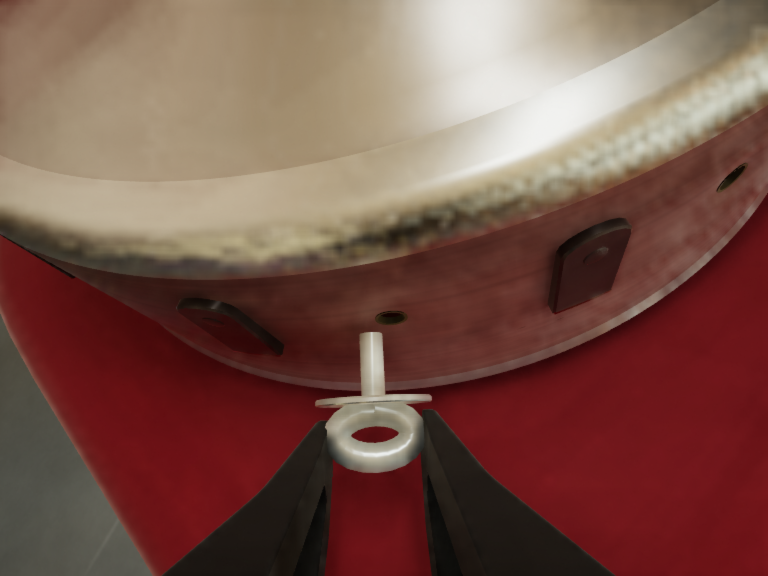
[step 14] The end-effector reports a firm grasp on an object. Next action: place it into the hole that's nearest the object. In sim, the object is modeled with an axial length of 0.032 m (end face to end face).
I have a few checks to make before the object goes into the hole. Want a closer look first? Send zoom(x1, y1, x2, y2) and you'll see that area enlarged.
zoom(300, 270, 500, 470)
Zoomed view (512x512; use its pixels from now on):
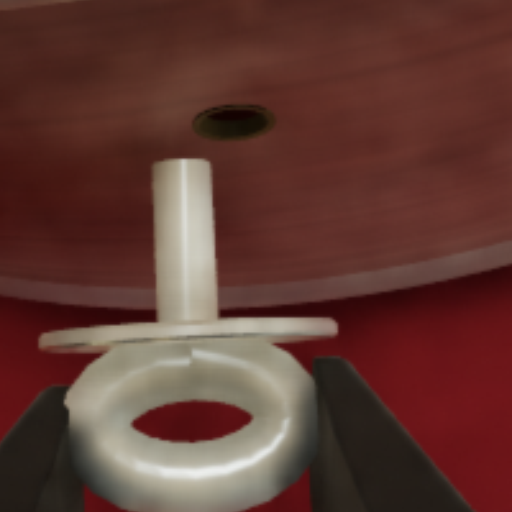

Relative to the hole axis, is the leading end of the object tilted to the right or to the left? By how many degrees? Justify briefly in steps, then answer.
Leading end at (181, 164)
30 mm back along its center line: (195, 499)
If it were straight, that would be at (197, 498)
The difference has a component of 4.0 px to the left
At about 11.65 px/mm, that's 4.0 / 11.65 = 0.3 mm
Its rear end leans asin(0.3 / 30) = 1° that way, so its leading end points to the right
Answer: Right, 1 degree

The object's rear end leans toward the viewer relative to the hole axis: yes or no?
No

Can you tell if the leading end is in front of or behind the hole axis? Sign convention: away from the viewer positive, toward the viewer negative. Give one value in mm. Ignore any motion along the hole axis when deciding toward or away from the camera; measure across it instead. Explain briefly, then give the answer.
Leading end at (181, 164), hole at (234, 125)
Gap along the axis ≈ 2.7 mm
Pushed straight in, it lands at (179, 137)
Its miss has a component of 9.1 px away from the viewer
Scale that way ≈ 4.19 px/mm
Offset = 9.1 / 4.19 = 2.2 mm
Answer: 2.2
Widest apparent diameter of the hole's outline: 66 px
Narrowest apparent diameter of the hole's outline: 27 px
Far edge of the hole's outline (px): (234, 138)
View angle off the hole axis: 66 degrees
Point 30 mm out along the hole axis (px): (258, 456)
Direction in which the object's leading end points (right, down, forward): [-0.05, -0.96, 0.27]
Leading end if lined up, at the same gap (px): (236, 152)
